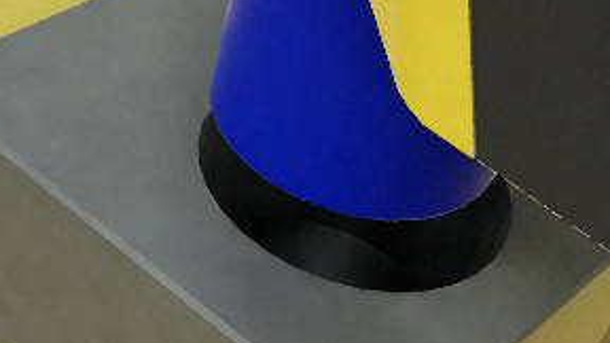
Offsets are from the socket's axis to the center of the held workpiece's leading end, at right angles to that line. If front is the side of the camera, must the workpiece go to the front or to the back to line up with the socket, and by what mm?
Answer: To the front, 1 mm.
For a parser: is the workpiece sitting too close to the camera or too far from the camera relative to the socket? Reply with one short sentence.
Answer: It is too far from the camera.
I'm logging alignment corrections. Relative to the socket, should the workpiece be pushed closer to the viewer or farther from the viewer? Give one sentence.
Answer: It should be pushed closer to the viewer.
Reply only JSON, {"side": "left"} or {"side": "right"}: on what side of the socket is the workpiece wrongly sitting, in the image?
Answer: {"side": "left"}
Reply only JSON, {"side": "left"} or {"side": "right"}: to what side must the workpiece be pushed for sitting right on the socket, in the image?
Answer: {"side": "right"}
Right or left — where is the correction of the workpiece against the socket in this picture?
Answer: Right
